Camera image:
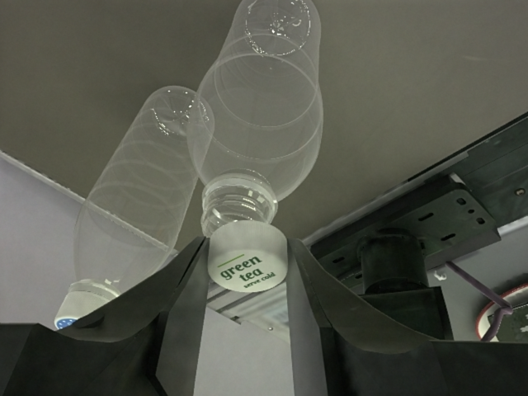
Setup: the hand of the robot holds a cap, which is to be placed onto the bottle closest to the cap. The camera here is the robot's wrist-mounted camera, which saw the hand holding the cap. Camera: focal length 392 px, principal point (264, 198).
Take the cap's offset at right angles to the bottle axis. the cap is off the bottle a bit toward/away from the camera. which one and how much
away, 1.5 mm
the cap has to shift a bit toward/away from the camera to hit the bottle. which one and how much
toward, 1.5 mm
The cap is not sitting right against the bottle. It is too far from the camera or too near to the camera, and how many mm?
Too far from the camera, by 1.5 mm.
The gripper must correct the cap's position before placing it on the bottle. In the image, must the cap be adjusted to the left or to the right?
To the left
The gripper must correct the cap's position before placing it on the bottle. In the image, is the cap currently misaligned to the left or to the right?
To the right
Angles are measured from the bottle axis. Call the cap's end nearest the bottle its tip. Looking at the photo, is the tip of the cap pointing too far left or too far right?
It's pointing too far left.
